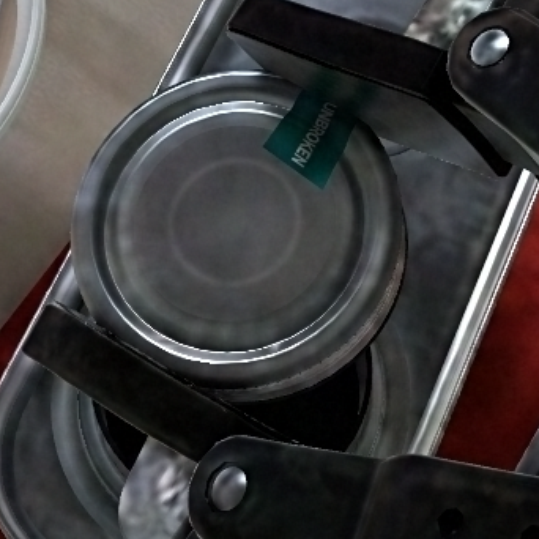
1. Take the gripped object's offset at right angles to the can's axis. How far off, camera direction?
15.3 mm too far from the camera.
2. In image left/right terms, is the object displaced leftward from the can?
No
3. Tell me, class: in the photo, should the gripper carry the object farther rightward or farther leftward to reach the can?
It should carry it farther leftward.
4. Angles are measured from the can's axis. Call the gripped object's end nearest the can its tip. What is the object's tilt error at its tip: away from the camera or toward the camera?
The tip is off by 2° away from the camera.
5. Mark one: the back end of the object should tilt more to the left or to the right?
right
